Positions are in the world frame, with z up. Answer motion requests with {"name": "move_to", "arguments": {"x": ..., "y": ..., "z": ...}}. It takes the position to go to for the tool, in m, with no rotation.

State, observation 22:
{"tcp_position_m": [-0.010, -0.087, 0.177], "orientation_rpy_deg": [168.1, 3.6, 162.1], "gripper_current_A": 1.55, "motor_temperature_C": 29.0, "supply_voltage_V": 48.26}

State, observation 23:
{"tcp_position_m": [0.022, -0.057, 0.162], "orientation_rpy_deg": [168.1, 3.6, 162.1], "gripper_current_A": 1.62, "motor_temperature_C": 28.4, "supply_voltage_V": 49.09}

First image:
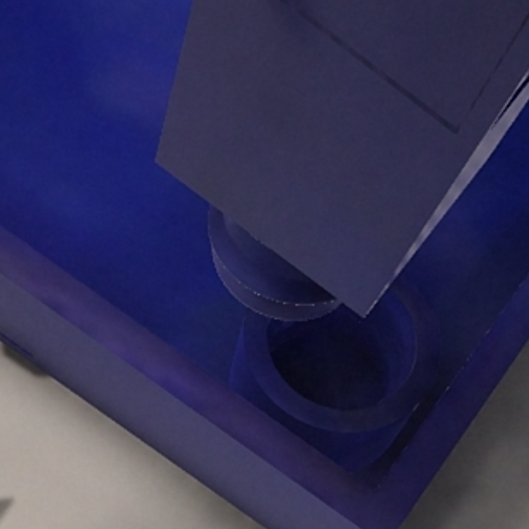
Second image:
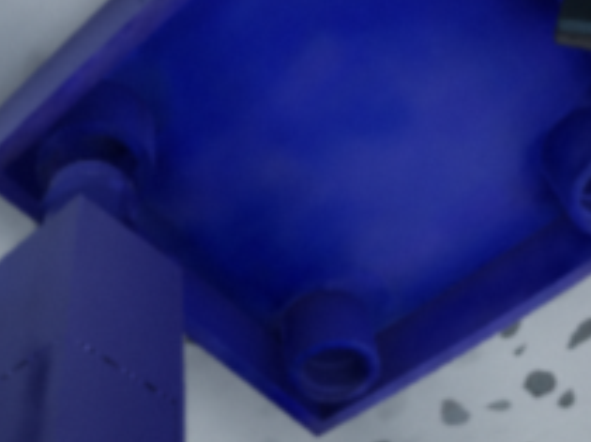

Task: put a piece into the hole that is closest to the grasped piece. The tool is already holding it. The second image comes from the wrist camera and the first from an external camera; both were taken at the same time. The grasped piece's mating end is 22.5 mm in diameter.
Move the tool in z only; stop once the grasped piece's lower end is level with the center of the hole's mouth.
{"name": "move_to", "arguments": {"x": 0.022, "y": -0.057, "z": 0.133}}
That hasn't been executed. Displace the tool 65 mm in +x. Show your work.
Now at [0.022, -0.057, 0.162]
Move by [0.065, 0.000, 0.000]
x: 0.022 + 0.065 = 0.087
y: -0.057 + 0.000 = -0.057
z: 0.162 + 0.000 = 0.162
Final answer: {"name": "move_to", "arguments": {"x": 0.087, "y": -0.057, "z": 0.162}}
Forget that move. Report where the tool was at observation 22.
[-0.010, -0.087, 0.177]
